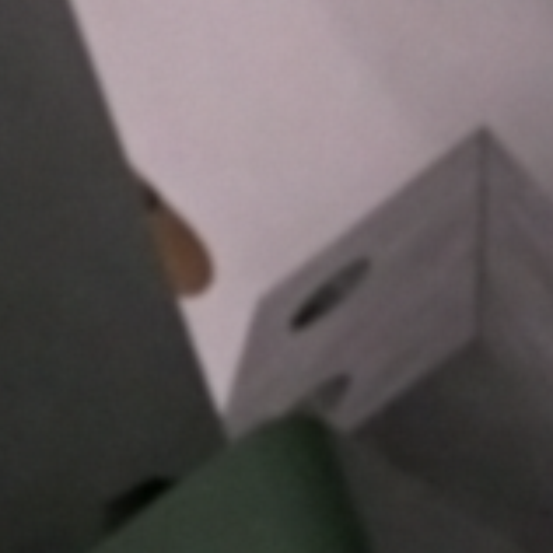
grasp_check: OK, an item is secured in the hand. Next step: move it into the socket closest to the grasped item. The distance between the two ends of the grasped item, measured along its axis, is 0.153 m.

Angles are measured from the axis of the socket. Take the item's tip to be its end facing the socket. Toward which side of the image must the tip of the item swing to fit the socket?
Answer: Left

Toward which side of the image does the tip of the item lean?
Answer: Right

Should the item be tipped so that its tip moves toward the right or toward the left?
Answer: Its tip should move toward the left.

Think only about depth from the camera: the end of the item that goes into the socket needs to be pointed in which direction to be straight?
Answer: Toward the camera

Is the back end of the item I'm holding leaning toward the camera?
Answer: Yes.

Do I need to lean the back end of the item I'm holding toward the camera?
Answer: No.
